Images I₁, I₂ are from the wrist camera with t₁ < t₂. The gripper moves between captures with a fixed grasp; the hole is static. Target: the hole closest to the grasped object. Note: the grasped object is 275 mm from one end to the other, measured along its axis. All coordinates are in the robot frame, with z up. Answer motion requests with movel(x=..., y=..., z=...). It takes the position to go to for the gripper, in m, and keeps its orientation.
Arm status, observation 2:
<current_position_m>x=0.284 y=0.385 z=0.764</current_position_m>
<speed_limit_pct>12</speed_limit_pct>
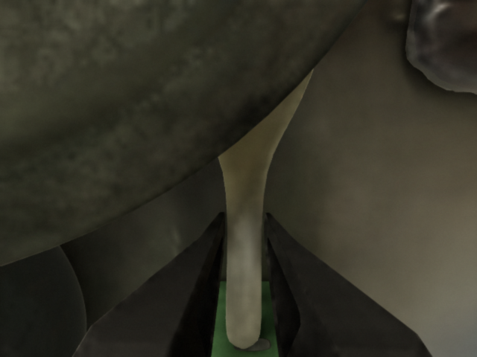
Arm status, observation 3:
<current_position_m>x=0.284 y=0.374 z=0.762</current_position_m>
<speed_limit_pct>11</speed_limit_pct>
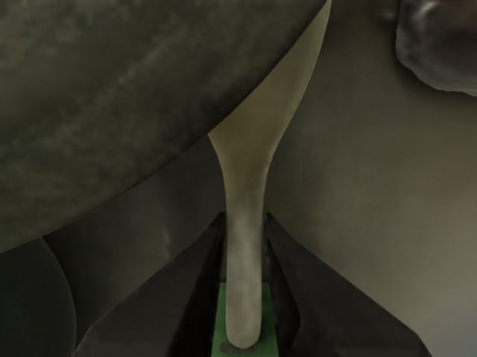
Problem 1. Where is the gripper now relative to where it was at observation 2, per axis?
x=0.000 y=-0.011 z=-0.002
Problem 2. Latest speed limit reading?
11%
